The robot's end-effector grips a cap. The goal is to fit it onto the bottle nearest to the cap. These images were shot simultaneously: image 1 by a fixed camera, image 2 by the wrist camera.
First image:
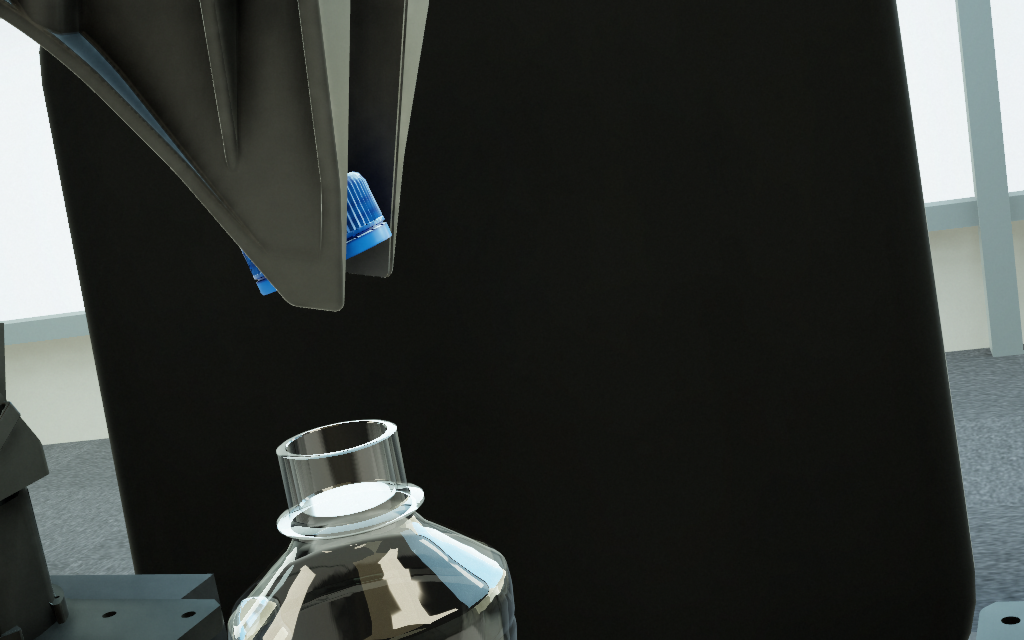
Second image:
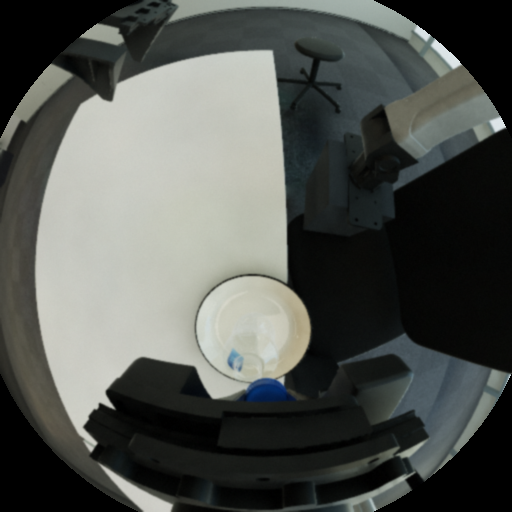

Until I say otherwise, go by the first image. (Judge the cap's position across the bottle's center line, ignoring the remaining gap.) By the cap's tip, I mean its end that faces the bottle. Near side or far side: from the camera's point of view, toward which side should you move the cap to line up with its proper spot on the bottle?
Near side
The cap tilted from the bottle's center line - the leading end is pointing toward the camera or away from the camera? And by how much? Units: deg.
6 degrees toward
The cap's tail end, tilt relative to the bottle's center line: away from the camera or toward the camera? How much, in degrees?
6 degrees away
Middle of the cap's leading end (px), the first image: (327, 265)
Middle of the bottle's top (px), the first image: (336, 437)
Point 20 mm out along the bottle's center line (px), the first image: (318, 349)
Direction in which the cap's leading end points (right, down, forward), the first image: [0.41, 0.90, 0.13]
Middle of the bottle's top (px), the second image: (247, 374)
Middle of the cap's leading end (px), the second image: (266, 396)
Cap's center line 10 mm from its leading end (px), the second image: (266, 400)
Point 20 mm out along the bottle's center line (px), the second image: (245, 386)
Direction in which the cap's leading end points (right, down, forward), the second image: [0.04, 0.33, 0.94]
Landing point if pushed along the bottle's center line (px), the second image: (265, 374)
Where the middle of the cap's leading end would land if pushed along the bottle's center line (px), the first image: (356, 414)
